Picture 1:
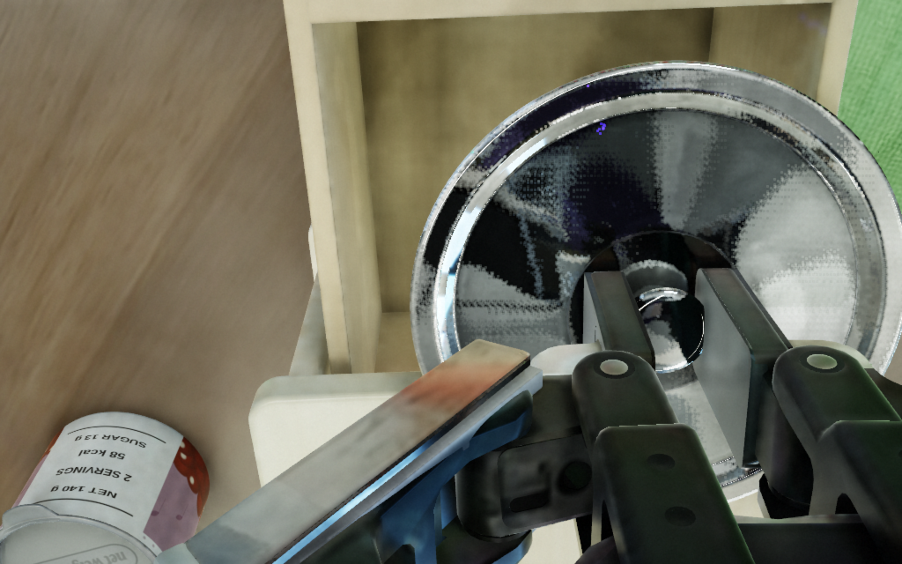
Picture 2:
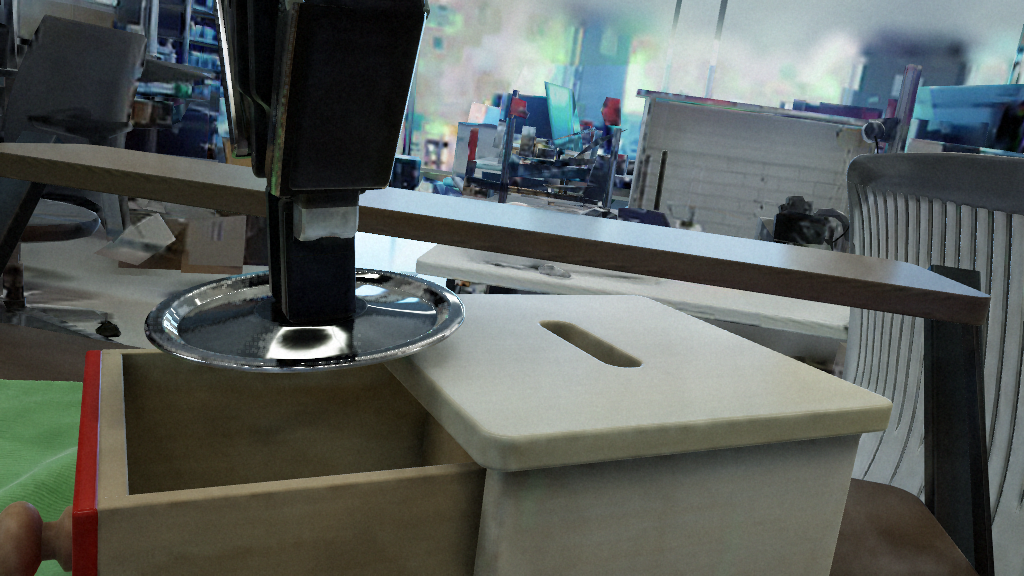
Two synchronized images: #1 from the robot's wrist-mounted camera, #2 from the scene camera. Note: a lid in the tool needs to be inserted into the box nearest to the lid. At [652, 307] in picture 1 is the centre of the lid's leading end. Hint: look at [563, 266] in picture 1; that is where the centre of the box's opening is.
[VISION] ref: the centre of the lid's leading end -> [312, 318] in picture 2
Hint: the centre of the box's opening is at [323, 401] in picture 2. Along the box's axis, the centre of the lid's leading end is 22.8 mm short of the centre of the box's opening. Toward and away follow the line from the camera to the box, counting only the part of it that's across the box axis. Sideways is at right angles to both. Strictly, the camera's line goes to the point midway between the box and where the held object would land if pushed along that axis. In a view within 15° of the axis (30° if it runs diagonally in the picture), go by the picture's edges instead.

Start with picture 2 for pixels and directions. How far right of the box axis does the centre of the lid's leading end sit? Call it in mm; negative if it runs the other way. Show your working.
Leading end at [312, 318], box at [323, 401]
Gap along the axis ≈ 22.8 mm
Pushed straight in, it lands at [307, 384]
Its miss has a component of 18.2 px left
Scale that way ≈ 3.2 px/mm
Offset = 18.2 / 3.2 = 5.7 mm
Answer: -5.7
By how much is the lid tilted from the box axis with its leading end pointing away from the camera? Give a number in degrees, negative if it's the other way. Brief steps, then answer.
Leading end at [312, 318]
10 mm back along its center line: [311, 288]
If it were straight, that would be at [314, 288]
The difference has a component of 0.5 px toward the camera
At about 0.71 px/mm, that's 0.5 / 0.71 = 0.7 mm
Its back end leans asin(0.7 / 10) = 4° that way, so its leading end points away from the camera
Answer: 4
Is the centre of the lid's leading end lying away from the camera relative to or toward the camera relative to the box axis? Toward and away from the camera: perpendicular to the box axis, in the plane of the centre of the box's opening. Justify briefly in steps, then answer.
Picture 2: leading end at [312, 318], box at [323, 401]
Picture 1: leading end at [652, 307], box at [563, 266]
Let g be the gap along the axis, d the offset away from picture 2's camera, and s the offset to the right in picture 2
s ≈ -5.7 mm
In picture 2 it looks 26.4 mm out along the axis: 0.93 g + 0.36 d = 26.4
In picture 1 it looks 15.3 mm across the axis (right is positive): 0.88 d - 0.47 s = 15.3
Solving: g = 22.8 mm, d = 14.3 mm
Answer: away
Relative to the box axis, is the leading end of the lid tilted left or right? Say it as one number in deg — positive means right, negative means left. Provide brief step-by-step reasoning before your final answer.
Leading end at [312, 318]
10 mm back along its center line: [311, 288]
If it were straight, that would be at [314, 288]
The difference has a component of 3.6 px left
At about 3.22 px/mm, that's 3.6 / 3.22 = 1.1 mm
Its back end leans asin(1.1 / 10) = 6° that way, so its leading end points right
Answer: 6
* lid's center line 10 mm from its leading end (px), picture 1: [661, 328]
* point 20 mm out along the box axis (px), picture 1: [575, 311]
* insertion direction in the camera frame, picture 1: [0.00, -0.49, 0.87]
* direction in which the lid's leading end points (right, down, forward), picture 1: [0.04, -0.37, 0.93]
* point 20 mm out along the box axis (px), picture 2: [329, 340]
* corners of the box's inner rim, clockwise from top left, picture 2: [121, 353], [433, 348], [559, 456], [127, 495]
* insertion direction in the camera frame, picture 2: [-0.13, 0.97, 0.20]
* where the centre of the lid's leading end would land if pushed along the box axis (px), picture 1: [631, 255]
